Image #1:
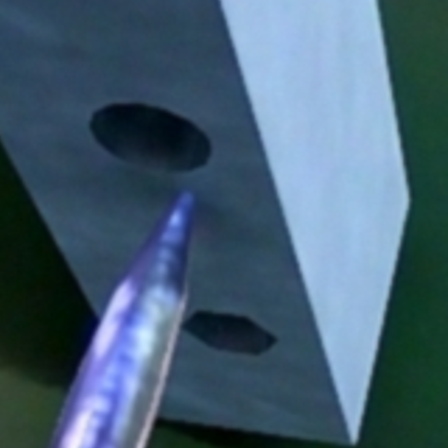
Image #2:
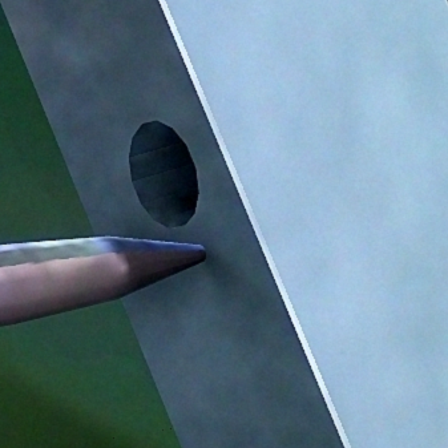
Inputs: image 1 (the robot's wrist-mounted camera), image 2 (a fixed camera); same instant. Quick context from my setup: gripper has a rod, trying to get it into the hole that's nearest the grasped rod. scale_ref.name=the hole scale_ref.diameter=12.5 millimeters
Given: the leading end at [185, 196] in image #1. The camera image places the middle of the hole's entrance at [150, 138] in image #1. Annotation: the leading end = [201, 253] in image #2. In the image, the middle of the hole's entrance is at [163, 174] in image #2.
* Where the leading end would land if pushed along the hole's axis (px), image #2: [204, 252]
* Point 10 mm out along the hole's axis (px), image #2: [91, 196]
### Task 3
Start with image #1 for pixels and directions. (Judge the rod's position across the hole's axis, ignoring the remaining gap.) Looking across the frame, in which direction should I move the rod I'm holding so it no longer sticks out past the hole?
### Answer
To the left.
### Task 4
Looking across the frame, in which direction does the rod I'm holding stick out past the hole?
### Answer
To the right.
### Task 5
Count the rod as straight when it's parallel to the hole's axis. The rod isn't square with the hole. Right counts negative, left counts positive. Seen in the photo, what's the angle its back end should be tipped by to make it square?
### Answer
-3.7°
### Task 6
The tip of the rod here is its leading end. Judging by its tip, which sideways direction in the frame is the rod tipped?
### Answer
Right
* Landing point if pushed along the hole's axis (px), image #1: [186, 192]
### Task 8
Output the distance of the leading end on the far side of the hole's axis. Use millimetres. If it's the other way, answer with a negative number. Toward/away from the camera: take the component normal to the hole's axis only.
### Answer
8.8
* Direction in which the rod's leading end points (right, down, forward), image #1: [0.29, -0.84, 0.45]
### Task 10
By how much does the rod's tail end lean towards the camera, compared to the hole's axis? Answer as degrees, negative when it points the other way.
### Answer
6.6
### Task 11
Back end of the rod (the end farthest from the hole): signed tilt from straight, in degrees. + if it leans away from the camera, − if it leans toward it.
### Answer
-6.6°
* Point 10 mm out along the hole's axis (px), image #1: [125, 227]
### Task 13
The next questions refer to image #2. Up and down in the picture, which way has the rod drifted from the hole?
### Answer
Down
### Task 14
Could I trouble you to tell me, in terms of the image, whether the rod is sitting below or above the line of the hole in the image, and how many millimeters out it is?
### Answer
Below, 9.6 mm
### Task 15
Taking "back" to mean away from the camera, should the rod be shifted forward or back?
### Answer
back
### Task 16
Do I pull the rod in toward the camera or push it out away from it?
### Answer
Push it out away from the camera, 3.1 mm.
